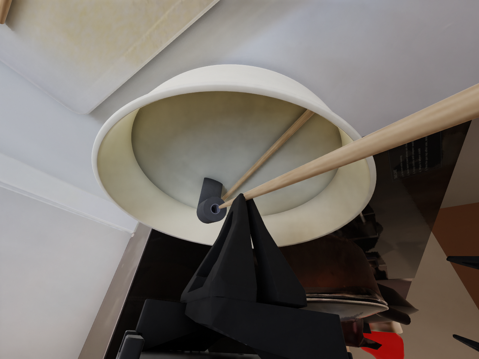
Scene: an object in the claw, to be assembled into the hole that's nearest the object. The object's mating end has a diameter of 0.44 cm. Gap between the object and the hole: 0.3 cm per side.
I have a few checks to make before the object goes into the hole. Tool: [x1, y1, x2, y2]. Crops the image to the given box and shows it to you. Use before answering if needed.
[160, 160, 260, 260]
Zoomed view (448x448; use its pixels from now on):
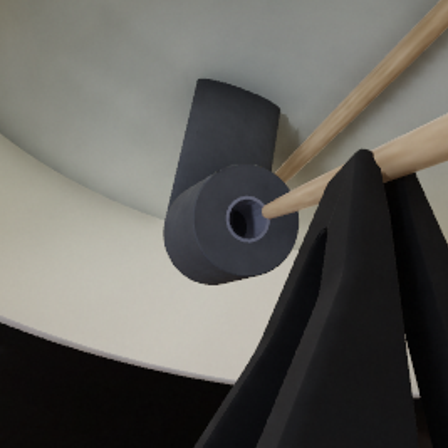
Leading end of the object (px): x=267, y=212
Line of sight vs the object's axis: 19°
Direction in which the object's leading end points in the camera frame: [-0.40, 0.26, 0.88]
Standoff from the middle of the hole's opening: 1.25 cm
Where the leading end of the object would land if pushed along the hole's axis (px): x=249, y=219

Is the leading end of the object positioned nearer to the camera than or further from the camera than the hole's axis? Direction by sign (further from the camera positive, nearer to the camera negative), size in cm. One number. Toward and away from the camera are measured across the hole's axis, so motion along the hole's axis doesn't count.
0.03

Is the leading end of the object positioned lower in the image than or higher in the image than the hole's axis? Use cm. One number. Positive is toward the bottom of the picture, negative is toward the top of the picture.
0.02

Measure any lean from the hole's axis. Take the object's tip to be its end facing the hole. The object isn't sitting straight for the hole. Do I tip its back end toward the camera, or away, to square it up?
Away

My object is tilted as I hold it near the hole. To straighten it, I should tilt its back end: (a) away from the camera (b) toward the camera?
a
